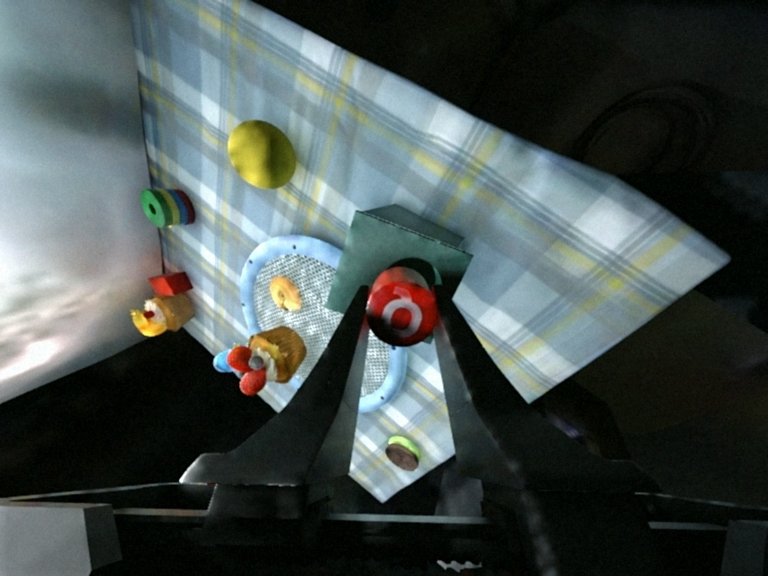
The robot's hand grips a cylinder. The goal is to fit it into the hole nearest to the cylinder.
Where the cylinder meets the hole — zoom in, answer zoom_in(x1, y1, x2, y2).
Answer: zoom_in(310, 220, 470, 380)
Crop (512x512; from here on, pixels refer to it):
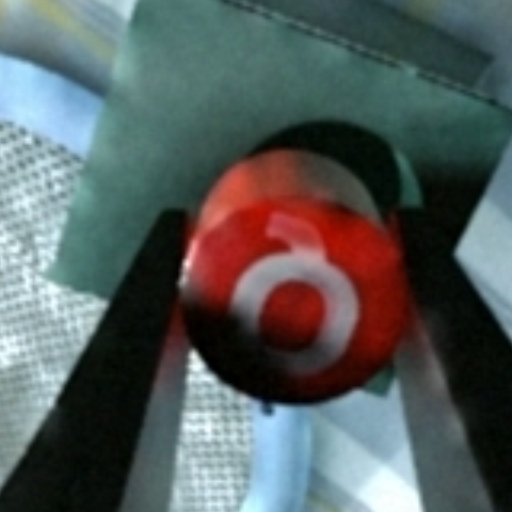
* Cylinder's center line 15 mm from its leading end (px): [291, 269]
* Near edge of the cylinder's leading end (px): [268, 150]
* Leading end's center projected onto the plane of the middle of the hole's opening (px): [287, 234]
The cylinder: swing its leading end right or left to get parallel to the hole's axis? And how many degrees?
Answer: Left, 1°
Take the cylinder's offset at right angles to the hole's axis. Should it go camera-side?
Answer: Yes.
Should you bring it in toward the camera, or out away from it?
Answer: In toward the camera
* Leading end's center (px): [288, 236]
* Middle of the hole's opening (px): [322, 217]
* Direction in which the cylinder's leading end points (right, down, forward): [0.04, -0.29, 0.96]
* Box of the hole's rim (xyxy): [223, 120, 420, 308]
